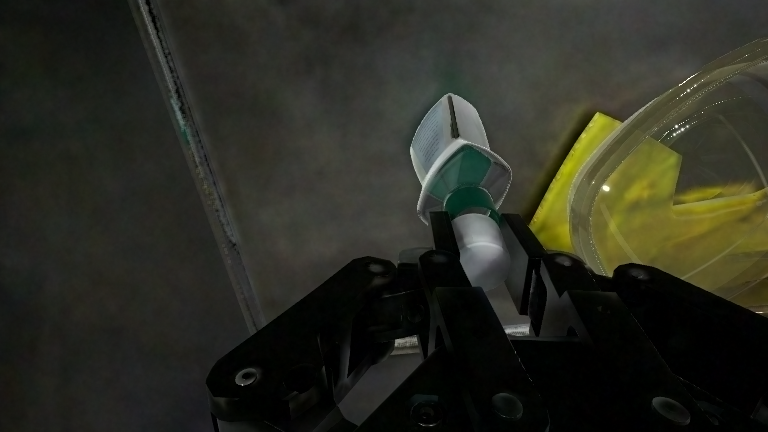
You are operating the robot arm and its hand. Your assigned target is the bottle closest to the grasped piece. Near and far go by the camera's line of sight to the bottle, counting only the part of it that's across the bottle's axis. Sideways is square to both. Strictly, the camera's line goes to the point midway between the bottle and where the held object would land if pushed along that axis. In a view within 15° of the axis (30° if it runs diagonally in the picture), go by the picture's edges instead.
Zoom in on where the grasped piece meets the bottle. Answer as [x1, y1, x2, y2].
[430, 200, 530, 300]
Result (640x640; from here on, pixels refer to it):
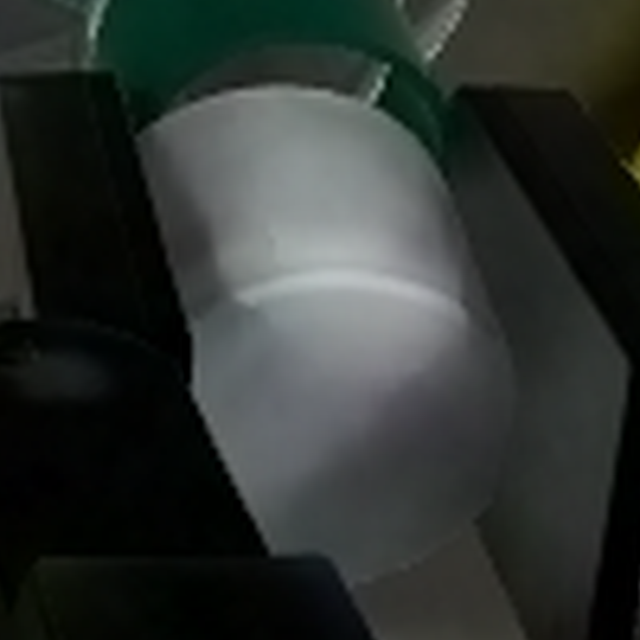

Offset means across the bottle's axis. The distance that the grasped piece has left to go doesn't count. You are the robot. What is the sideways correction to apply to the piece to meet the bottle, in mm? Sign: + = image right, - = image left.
+2.9 mm

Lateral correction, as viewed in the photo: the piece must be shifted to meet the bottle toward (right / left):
Right

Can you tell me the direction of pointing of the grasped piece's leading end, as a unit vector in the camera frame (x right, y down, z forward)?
[0.00, -0.54, 0.84]

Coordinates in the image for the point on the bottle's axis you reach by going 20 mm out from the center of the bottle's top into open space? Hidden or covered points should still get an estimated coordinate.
(352, 364)

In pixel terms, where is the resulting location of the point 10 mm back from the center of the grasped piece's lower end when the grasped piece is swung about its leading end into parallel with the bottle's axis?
(287, 334)

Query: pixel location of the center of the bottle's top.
(289, 179)

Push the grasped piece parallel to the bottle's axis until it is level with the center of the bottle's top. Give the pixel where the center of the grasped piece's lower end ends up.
(257, 235)

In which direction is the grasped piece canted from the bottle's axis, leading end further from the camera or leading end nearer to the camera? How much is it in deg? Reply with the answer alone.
nearer, 5 degrees

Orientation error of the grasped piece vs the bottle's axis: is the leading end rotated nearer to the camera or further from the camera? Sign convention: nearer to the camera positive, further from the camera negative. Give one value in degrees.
5

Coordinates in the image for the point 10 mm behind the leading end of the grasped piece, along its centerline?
(288, 346)

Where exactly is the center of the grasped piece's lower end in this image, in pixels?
(259, 244)

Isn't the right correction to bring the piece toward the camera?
Yes
